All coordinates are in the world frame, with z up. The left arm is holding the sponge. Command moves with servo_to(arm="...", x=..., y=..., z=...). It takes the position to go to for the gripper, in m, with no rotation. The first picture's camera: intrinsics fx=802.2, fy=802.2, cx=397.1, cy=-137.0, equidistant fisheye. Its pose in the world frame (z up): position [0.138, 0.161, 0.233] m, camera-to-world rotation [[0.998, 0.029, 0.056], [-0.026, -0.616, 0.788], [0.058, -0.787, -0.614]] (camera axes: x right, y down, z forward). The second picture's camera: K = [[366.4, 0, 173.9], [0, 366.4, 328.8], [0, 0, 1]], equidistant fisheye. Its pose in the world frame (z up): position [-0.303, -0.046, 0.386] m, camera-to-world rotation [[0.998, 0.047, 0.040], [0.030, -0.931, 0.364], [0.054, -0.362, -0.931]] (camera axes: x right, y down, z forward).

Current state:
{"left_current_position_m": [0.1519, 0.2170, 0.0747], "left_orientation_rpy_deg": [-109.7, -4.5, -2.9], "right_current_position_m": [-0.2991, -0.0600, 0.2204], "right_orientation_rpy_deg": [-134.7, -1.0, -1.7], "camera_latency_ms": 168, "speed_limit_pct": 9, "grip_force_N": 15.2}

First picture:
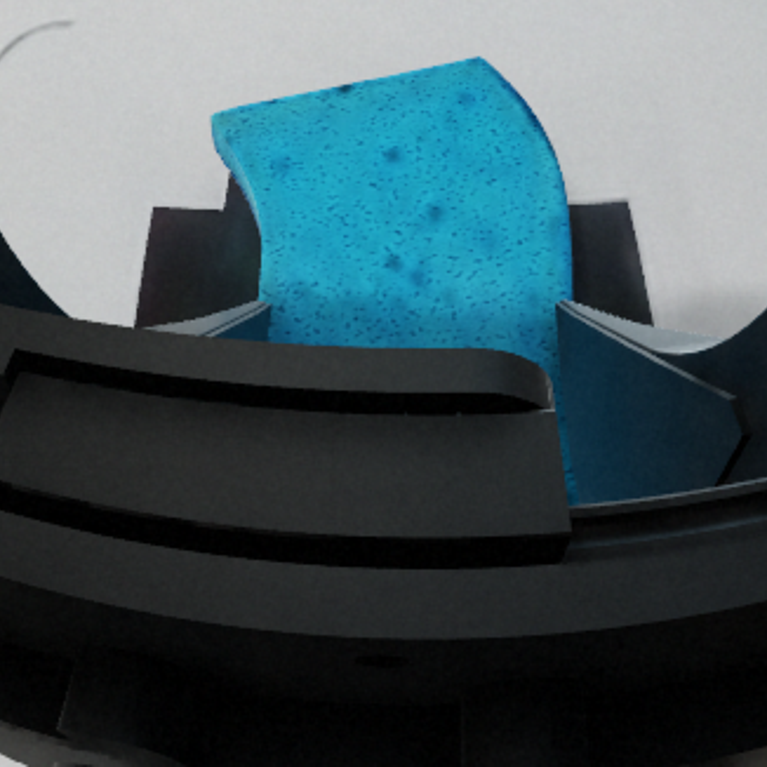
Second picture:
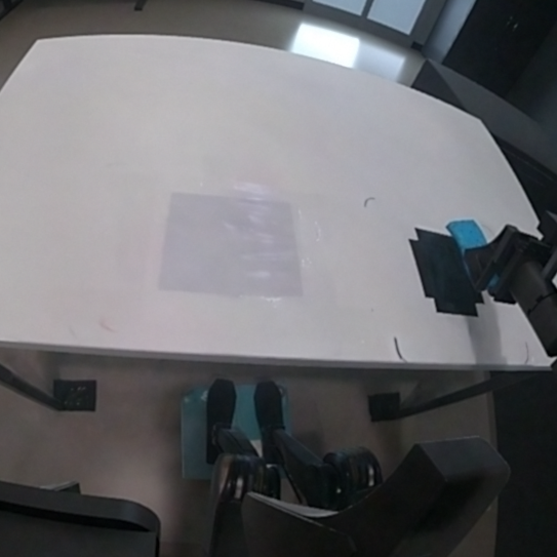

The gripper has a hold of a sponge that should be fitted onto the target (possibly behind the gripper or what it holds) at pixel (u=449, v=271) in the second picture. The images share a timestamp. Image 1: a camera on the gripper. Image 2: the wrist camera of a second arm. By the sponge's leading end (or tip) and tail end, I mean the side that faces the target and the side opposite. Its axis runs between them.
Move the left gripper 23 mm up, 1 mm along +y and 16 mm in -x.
servo_to(arm="left", x=0.1359, y=0.2180, z=0.0977)
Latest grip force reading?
15.2 N
